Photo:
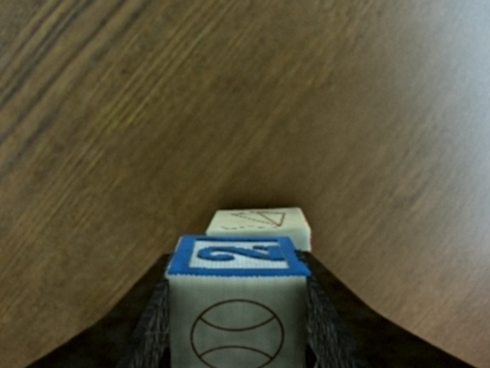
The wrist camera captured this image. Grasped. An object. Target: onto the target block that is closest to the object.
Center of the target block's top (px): [258, 280]
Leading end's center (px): [234, 285]
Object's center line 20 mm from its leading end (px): [236, 317]
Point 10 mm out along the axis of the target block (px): [258, 294]
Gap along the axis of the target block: 3 mm
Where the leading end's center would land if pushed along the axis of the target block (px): [235, 281]
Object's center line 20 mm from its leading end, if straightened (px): [228, 316]
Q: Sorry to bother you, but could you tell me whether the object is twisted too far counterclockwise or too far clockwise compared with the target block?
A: Clockwise
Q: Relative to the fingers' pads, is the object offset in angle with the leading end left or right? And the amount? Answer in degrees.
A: 0°
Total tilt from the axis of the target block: 5°
